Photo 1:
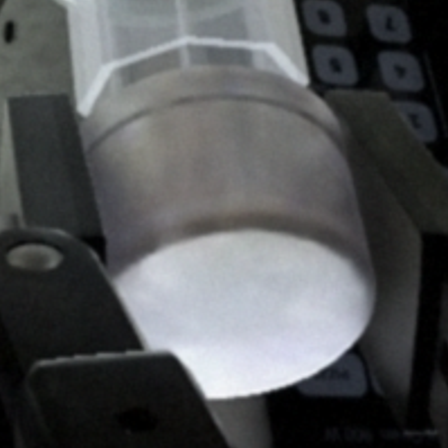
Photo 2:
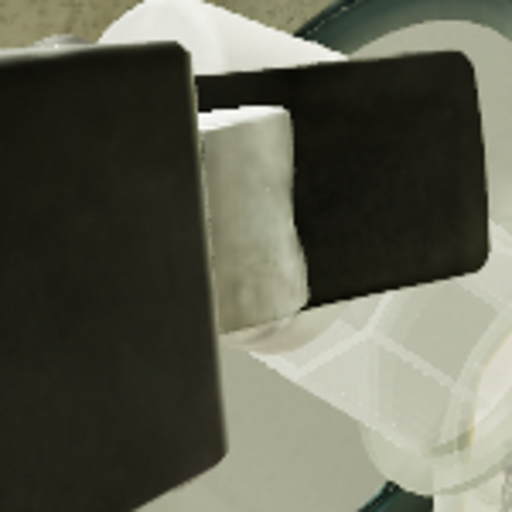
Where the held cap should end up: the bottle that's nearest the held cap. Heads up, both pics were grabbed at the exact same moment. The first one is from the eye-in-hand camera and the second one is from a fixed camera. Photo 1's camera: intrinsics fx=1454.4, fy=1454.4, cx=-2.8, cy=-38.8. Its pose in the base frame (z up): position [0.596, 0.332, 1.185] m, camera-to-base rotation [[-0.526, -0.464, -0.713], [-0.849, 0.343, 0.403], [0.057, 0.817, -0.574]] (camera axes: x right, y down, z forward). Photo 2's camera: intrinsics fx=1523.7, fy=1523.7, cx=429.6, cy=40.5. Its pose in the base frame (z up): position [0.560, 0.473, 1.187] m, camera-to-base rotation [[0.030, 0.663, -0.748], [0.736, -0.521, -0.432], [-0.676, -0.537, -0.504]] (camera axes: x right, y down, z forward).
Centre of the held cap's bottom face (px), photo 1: (202, 158)
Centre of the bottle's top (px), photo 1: (192, 97)
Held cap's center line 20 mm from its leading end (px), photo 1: (227, 305)
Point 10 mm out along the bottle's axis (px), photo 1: (204, 175)
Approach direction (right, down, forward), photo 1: [-0.06, -0.82, 0.57]
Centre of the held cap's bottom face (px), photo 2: (299, 203)
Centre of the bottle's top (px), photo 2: (333, 260)
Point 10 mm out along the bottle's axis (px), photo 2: (262, 214)
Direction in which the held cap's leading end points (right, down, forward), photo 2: [0.72, 0.34, 0.61]
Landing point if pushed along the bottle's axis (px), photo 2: (341, 231)
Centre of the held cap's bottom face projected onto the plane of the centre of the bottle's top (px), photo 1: (194, 111)
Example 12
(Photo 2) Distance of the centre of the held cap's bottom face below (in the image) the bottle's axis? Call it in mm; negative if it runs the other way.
-2.9
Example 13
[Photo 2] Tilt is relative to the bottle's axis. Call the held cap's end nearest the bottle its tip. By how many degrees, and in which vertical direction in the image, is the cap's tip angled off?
12° up
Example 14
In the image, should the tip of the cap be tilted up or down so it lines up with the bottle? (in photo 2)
down
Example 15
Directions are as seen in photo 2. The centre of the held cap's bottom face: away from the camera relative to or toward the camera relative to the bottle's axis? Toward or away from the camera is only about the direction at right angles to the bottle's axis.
Away
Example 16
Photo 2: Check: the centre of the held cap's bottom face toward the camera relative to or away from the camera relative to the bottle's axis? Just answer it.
Away
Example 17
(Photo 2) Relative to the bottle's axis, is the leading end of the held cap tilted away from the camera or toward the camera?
Away
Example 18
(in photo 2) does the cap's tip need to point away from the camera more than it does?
no
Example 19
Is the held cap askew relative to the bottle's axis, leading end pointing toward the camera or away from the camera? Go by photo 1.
Away
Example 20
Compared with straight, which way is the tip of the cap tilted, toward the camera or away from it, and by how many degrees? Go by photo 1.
Away from the camera, 13°
